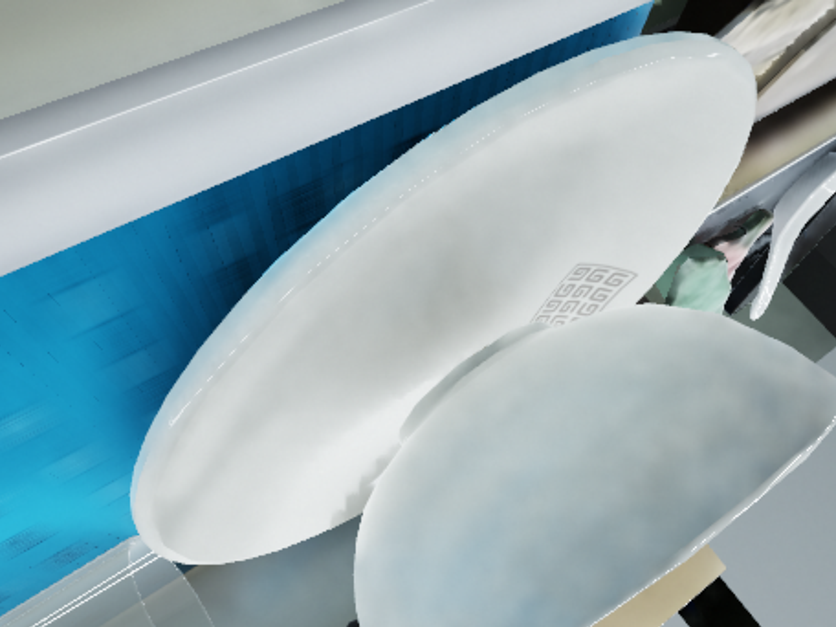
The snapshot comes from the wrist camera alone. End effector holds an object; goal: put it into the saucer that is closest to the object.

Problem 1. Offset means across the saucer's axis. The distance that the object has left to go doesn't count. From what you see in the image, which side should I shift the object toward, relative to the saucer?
The right
